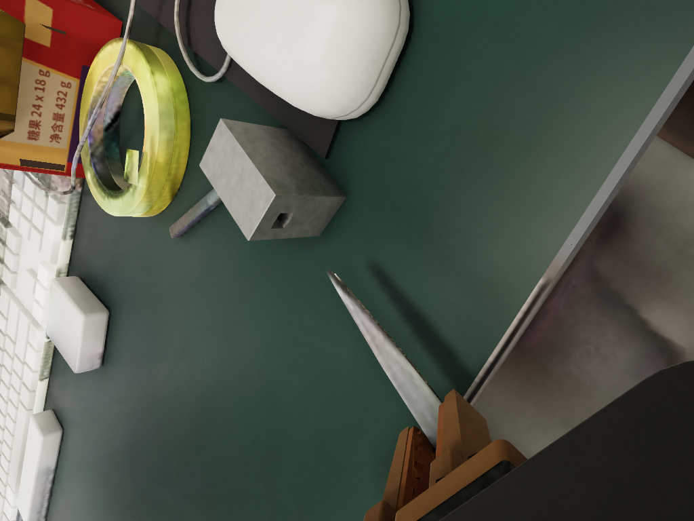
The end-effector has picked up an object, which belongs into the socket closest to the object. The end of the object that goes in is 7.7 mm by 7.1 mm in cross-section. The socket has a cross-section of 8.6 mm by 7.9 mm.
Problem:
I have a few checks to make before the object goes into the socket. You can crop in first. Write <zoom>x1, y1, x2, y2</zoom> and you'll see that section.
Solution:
<zoom>230, 140, 430, 340</zoom>
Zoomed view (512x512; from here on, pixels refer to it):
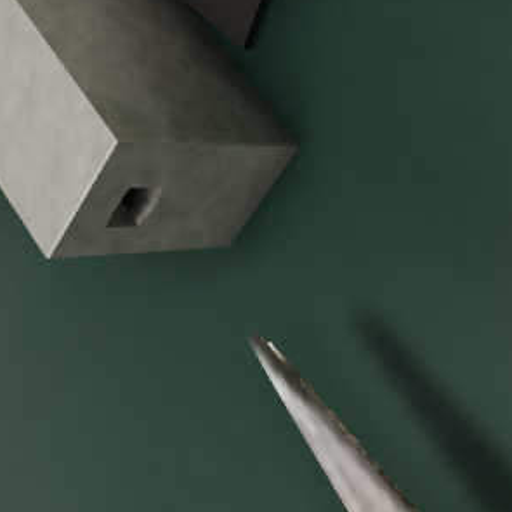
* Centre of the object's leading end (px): [259, 340]
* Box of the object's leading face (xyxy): [246, 330, 273, 349]
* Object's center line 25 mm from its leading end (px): [358, 477]
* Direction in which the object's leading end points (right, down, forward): [-0.55, -0.73, 0.41]
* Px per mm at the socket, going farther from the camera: 3.4
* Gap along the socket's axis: 31.5 mm
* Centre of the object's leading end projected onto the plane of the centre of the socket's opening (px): [150, 188]
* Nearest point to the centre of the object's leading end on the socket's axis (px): [243, 359]
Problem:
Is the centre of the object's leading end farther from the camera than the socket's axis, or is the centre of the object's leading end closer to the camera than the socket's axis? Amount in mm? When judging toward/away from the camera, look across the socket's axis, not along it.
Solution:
Closer, 2.2 mm
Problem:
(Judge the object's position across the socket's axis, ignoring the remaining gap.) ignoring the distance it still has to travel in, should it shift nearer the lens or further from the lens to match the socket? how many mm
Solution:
further from the lens, 2.2 mm
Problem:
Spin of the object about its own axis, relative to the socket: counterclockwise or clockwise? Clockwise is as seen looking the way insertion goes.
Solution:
Clockwise
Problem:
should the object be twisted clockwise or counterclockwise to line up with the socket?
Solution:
counterclockwise
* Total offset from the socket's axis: 4.2 mm
